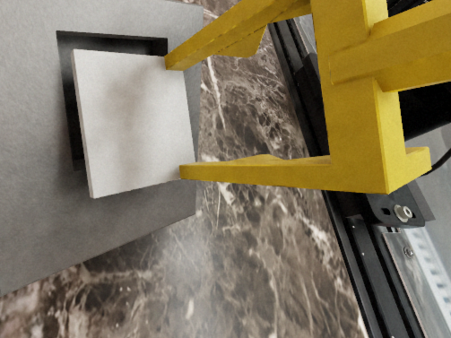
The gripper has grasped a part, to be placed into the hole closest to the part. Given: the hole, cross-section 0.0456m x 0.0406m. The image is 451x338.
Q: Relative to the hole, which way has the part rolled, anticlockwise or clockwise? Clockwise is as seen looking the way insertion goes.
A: clockwise

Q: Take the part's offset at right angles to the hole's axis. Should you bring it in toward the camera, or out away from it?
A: In toward the camera

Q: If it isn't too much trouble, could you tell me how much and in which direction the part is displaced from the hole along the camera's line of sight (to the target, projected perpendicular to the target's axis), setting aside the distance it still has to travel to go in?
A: 2.5 mm away from the camera

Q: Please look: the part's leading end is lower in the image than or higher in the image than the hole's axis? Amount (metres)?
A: 0.0050 m lower

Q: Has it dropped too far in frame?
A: Yes

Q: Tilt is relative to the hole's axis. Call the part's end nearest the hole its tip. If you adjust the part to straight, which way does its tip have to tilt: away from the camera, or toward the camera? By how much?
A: Toward the camera, 8 degrees

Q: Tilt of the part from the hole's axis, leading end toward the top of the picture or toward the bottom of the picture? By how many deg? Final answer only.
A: 17 degrees down

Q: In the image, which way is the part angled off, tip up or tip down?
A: Tip down

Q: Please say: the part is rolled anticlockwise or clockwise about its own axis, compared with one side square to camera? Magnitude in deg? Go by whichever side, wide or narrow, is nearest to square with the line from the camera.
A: 14 degrees clockwise

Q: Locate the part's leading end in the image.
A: (137, 121)

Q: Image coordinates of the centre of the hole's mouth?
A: (122, 102)

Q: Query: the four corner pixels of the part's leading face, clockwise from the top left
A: (69, 53), (175, 61), (191, 174), (89, 197)

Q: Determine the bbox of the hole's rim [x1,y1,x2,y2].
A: [55, 30, 167, 171]

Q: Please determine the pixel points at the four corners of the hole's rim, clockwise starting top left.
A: (55, 30), (167, 38), (167, 150), (73, 171)

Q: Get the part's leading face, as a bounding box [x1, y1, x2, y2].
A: [69, 53, 191, 197]

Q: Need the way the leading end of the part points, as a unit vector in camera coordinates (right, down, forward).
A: [-0.52, 0.06, 0.85]

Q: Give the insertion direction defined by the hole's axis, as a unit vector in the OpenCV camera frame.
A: [-0.57, -0.26, 0.78]

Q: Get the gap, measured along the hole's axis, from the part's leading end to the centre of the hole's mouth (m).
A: 0.0102

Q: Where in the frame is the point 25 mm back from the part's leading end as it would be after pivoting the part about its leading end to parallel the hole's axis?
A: (182, 138)

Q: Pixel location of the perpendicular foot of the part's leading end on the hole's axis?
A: (135, 105)

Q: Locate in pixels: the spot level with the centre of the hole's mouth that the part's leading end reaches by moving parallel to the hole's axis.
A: (124, 116)

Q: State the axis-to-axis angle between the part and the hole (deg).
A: 19

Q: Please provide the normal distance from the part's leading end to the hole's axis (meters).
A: 0.0056
